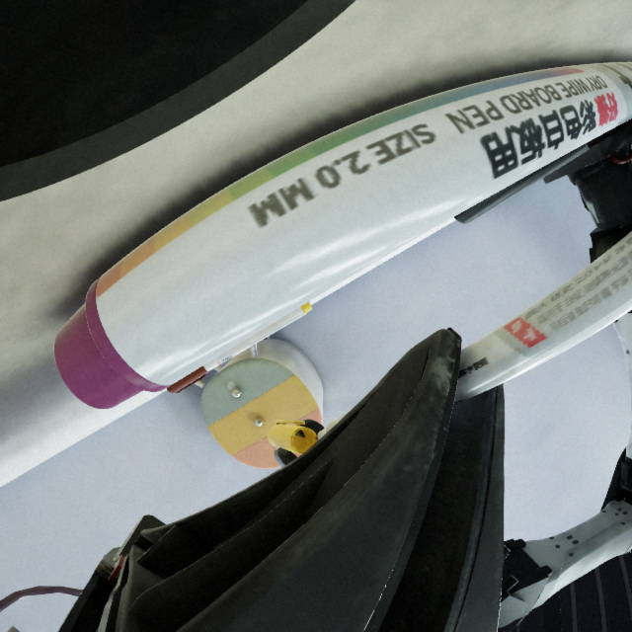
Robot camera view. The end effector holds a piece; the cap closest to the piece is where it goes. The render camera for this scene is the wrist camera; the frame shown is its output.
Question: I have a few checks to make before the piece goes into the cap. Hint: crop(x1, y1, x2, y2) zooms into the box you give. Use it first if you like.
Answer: crop(240, 410, 340, 510)
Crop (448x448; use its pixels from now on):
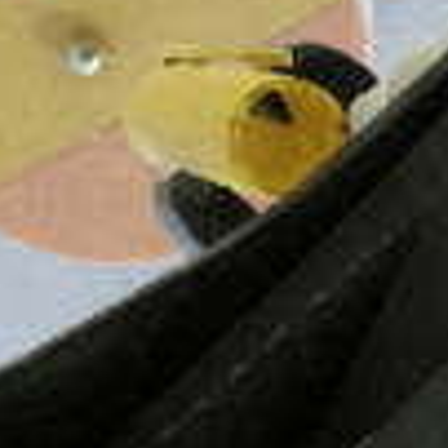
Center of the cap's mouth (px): [289, 139]
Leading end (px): [343, 129]
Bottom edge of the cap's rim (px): [280, 192]
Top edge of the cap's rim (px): [298, 86]
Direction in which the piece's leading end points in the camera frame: [-0.49, 0.49, 0.72]
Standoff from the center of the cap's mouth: 6.6 mm
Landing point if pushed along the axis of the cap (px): [317, 125]
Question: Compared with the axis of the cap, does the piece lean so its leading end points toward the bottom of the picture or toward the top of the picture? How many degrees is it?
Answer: Hard to tell from this view: probably between 30 degrees up and 25 degrees down. I'd look again from closer, or from another side.
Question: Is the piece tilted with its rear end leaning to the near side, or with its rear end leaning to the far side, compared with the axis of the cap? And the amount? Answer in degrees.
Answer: Unclear from this view: probably between 11 degrees to the near side and 44 degrees to the far side. I'd look again from closer, or from another side.
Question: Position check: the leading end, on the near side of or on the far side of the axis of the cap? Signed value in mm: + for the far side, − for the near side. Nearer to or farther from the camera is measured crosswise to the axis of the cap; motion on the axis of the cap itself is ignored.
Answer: 2.3
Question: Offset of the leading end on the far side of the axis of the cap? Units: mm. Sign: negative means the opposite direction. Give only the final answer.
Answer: 2.3
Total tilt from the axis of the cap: 16 degrees
